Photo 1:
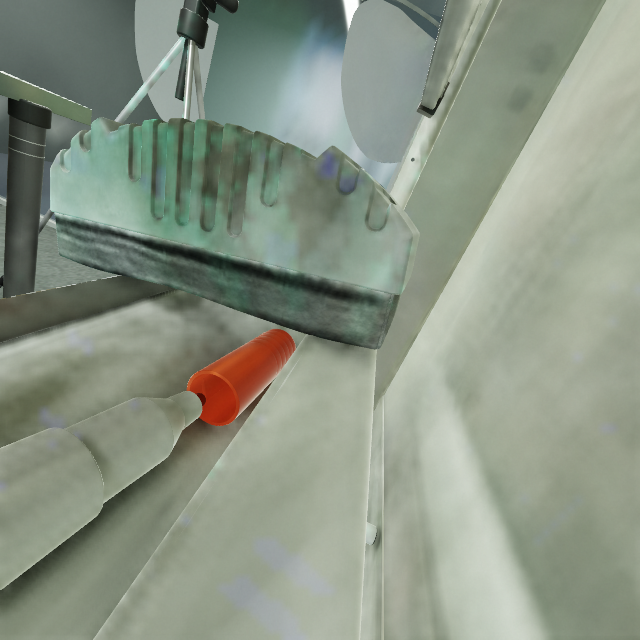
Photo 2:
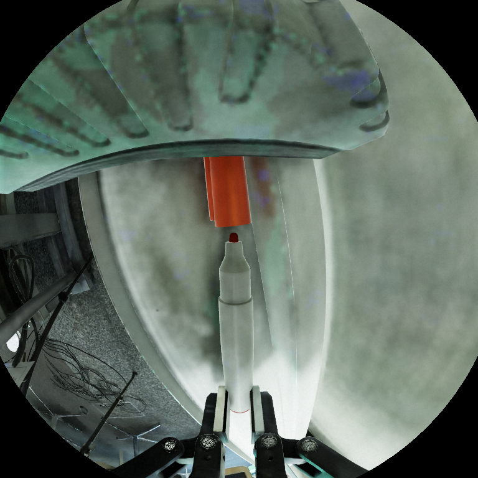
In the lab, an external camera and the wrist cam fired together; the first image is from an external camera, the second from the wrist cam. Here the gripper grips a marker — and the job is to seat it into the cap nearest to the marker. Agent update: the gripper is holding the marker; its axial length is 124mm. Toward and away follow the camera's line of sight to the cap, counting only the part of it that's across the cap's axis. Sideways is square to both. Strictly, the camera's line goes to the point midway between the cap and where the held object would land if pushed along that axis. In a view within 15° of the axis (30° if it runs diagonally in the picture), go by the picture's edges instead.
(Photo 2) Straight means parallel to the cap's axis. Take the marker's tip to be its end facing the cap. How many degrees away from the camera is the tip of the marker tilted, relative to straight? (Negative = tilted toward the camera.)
4°
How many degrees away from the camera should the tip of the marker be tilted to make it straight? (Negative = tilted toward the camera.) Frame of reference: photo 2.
-4°
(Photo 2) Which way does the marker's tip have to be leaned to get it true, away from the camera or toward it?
Toward
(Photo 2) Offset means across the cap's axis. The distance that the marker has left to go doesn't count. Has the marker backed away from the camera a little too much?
No
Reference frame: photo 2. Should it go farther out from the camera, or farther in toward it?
Farther out from the camera, 2.0 mm.
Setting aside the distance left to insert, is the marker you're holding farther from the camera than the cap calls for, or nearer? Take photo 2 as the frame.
Nearer
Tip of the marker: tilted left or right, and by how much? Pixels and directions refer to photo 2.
Right by 5°
